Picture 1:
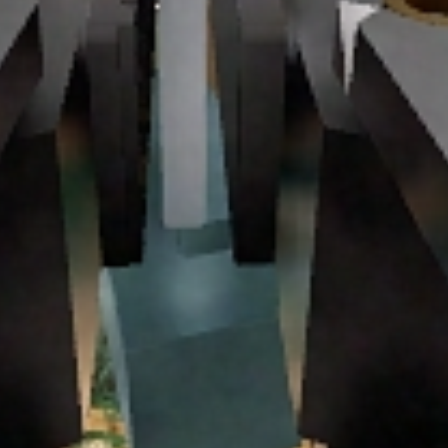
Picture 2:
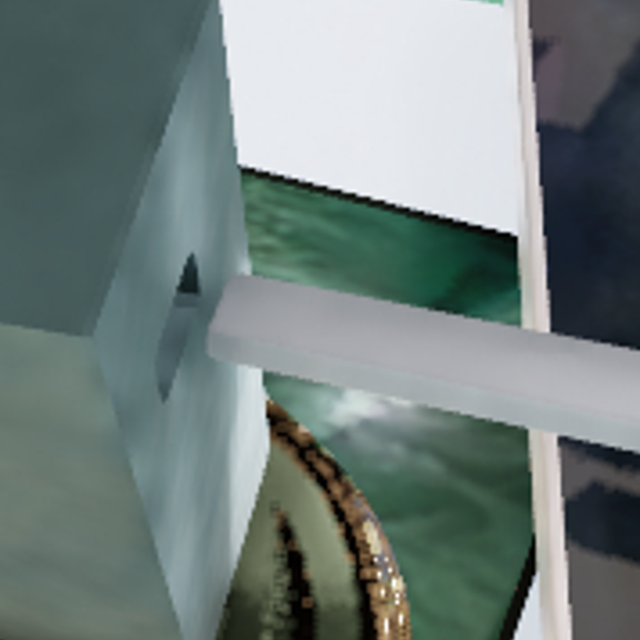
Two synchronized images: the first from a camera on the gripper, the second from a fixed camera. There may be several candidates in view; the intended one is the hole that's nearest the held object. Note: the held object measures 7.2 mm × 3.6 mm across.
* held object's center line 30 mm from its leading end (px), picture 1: [183, 71]
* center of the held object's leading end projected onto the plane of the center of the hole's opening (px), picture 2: [194, 309]
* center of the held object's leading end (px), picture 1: [184, 222]
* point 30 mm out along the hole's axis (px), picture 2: [614, 395]
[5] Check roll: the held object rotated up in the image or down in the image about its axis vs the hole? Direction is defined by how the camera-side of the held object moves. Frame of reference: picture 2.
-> up
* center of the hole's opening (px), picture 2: [178, 327]
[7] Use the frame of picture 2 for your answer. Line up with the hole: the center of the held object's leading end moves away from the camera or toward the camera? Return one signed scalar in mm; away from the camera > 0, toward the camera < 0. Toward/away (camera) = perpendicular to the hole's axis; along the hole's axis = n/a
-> -4
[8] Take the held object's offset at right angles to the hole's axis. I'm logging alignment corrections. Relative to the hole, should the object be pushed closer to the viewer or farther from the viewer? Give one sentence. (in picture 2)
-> It should be pushed closer to the viewer.
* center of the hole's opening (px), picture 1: [207, 237]
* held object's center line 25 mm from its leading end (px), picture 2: [560, 384]
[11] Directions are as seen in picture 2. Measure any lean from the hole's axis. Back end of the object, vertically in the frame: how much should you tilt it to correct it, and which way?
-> 3°, up
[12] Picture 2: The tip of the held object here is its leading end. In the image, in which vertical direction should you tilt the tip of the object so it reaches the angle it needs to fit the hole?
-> Down
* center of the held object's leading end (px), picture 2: [216, 313]
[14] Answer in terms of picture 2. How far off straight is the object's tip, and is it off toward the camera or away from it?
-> 3°, toward the camera
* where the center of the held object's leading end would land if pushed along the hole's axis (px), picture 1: [184, 229]
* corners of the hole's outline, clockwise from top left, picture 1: [172, 228], [232, 217], [244, 247], [182, 259]
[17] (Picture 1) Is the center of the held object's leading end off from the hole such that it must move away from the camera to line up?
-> no
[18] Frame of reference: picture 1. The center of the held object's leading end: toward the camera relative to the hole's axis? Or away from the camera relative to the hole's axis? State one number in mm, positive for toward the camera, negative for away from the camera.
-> -2
